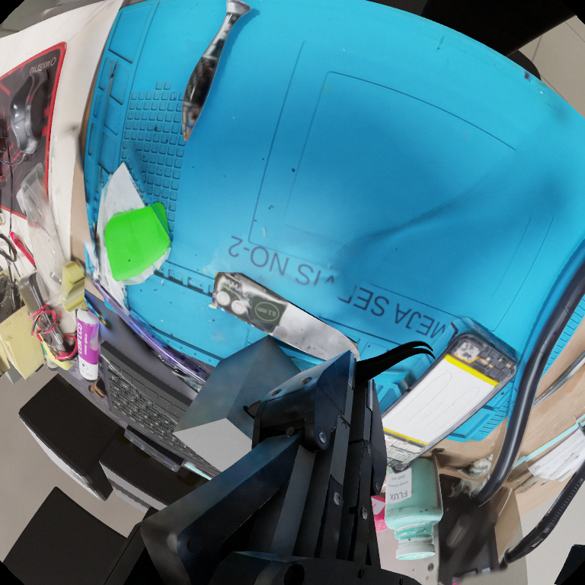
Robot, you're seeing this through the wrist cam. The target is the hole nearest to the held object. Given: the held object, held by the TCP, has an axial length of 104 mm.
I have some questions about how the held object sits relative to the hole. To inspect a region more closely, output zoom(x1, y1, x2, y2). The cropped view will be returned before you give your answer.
zoom(190, 360, 290, 460)
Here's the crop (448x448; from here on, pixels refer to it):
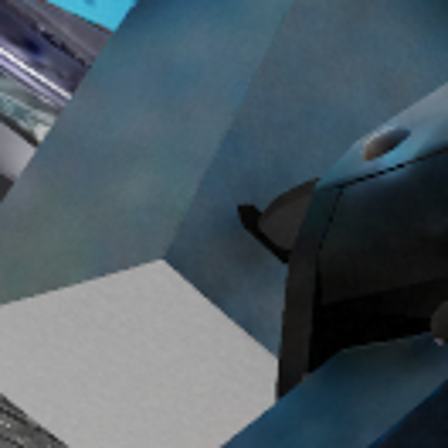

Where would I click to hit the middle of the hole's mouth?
(269, 235)

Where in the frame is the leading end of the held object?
(272, 232)

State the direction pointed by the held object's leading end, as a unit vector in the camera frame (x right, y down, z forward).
[-0.77, 0.47, 0.43]

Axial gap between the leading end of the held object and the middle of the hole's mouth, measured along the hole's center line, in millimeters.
2.3 mm

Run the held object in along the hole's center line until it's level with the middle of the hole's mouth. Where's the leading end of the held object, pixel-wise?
(260, 236)

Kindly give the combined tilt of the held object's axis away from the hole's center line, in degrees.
1
